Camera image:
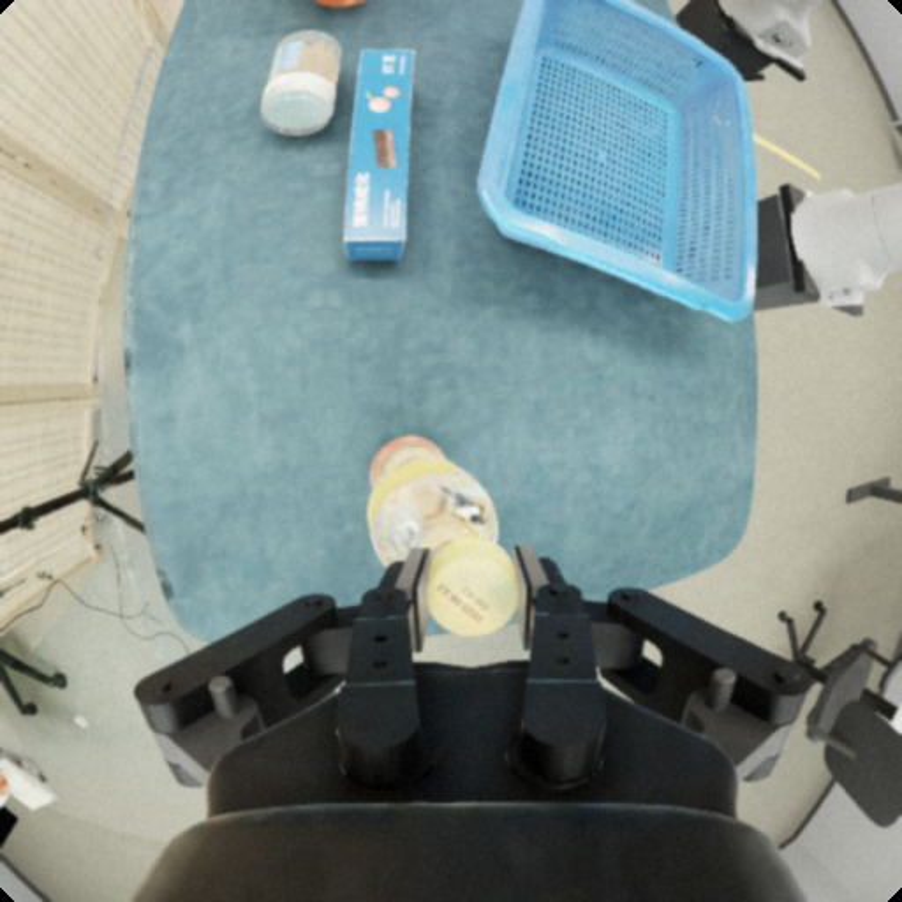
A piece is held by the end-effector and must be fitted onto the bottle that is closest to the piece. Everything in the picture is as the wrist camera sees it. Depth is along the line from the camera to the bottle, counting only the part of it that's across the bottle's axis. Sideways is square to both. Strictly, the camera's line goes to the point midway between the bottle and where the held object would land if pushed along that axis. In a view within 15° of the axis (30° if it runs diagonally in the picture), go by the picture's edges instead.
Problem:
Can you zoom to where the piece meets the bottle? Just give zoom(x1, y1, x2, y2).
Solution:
zoom(360, 480, 540, 660)
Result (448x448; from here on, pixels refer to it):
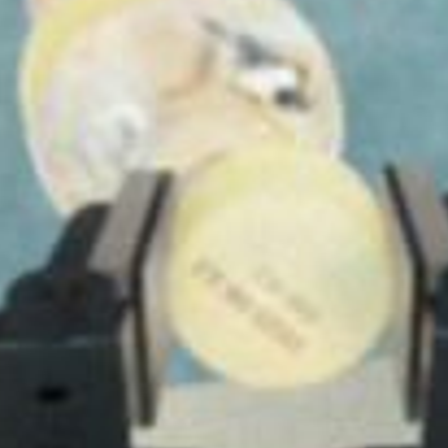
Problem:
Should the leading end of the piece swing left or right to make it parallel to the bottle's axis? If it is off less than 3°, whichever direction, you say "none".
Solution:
Left
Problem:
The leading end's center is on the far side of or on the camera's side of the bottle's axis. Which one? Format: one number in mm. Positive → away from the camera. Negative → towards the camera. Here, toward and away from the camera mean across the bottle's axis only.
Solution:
-3
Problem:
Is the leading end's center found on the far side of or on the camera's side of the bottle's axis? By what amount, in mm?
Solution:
Camera's side, 3 mm
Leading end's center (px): (278, 243)
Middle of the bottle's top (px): (226, 212)
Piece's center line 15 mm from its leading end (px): (278, 291)
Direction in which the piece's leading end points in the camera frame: [0.04, -0.15, 0.99]
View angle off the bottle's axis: 25°
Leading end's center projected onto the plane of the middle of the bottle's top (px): (245, 182)
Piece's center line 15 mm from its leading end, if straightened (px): (303, 288)
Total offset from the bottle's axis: 6 mm
